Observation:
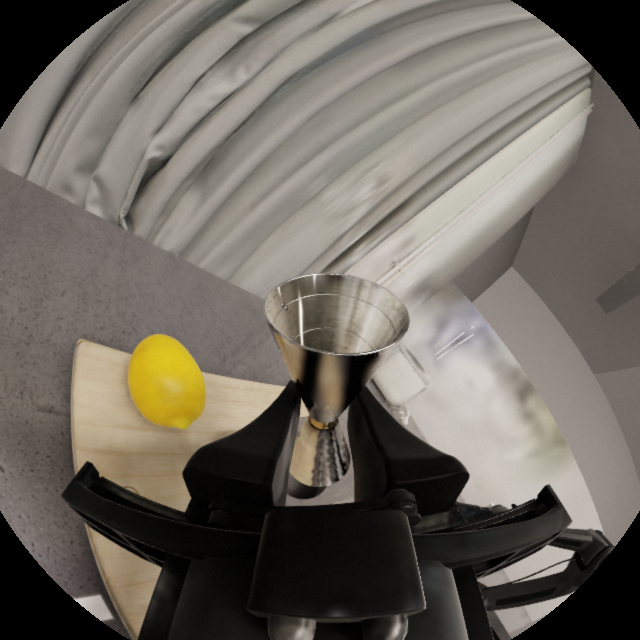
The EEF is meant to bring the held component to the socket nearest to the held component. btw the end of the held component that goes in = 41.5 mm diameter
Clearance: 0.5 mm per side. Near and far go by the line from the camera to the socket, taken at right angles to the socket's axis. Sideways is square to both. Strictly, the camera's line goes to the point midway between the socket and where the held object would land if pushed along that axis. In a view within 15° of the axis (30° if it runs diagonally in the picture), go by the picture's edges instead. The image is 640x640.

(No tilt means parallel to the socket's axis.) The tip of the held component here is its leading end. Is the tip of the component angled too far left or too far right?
Too far right

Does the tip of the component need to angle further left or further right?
Further left

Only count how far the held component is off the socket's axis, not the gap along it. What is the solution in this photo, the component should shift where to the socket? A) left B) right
A

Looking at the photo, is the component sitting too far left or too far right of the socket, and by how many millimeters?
Too far right, 2.2 mm

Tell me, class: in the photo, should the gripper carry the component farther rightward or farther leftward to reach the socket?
It should carry it farther leftward.
